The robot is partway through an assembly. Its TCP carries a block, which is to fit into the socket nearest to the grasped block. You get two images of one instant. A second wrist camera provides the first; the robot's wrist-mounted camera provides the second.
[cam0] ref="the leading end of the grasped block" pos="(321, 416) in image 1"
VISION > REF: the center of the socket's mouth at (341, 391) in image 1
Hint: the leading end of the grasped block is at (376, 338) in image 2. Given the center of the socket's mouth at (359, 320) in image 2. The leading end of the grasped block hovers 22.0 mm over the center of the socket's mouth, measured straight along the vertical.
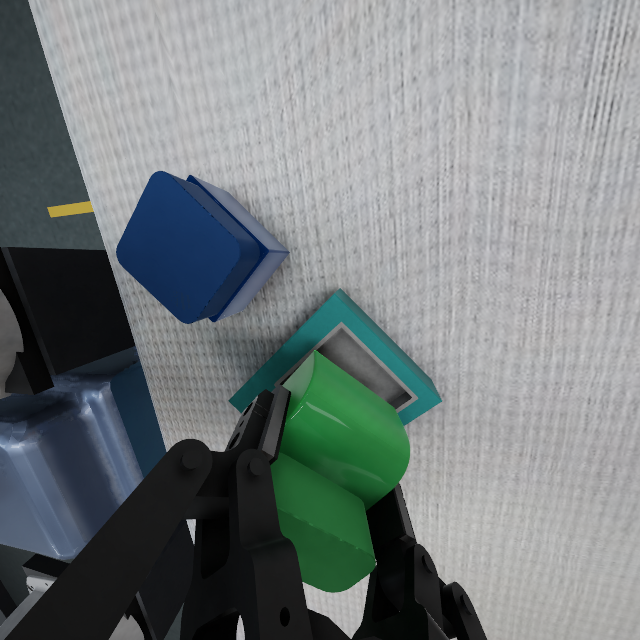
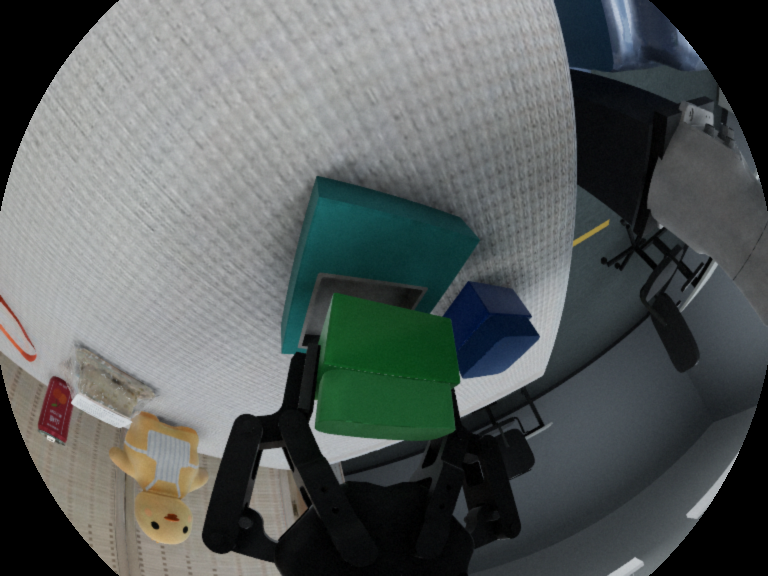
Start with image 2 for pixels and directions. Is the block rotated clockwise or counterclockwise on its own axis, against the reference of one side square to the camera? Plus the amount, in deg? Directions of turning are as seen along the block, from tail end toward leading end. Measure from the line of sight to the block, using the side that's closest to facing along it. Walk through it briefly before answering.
Across its leading end, its midline runs from (322, 327) to (425, 347)
Square to the camera, that would run from (322, 336) to (430, 339)
So it's rolled about 18° clockwise
Answer: Clockwise, 18°
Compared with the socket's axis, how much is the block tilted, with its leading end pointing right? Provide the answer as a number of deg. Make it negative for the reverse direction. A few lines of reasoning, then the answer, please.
Leading end at (376, 338)
50 mm back along its center line: (375, 423)
If it were straight, that would be at (400, 419)
The difference has a component of 25.7 px left
At about 2.06 px/mm, that's 25.7 / 2.06 = 12.5 mm
Its tail end leans asin(12.5 / 50) = 14° that way, so its leading end points right
Answer: 14
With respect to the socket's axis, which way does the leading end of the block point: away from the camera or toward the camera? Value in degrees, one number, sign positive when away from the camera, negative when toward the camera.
-1
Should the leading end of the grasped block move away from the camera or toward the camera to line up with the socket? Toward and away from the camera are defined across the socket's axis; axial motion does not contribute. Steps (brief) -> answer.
Image 2: leading end at (376, 338), socket at (359, 320)
Image 1: leading end at (321, 416), socket at (341, 391)
Let g be the gap along the axis, d the offset away from image 2's camera, and s the offset to the right in image 2
s ≈ 7.5 mm
In image 2 it looks 12.9 mm out along the axis: 0.79 g + 0.62 d - 0.02 s = 12.9
In image 1 it looks 17.1 mm out along the axis: 0.54 g - 0.84 d - 0.07 s = 17.1
Solving: g = 21.9 mm, d = -6.9 mm
Answer: Away
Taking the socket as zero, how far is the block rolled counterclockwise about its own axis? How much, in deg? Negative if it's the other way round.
4
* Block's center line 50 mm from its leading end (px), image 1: (327, 505)
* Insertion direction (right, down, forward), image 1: [0.21, -0.25, 0.94]
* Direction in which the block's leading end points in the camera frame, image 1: [-0.04, -0.31, 0.95]
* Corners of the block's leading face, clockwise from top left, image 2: (333, 291), (452, 318), (405, 368), (315, 353)
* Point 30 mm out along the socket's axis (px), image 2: (368, 359)
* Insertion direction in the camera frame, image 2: [-0.25, -0.69, 0.69]
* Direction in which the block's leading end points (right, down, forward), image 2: [0.00, -0.73, 0.68]
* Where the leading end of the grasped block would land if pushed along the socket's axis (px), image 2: (368, 310)
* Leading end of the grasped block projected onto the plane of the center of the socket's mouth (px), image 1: (328, 395)
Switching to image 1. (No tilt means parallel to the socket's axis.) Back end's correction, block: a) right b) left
b
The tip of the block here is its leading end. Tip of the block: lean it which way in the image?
Right
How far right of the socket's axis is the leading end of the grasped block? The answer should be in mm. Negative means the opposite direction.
-7.8
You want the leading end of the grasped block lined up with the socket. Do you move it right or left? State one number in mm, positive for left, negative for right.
-7.8
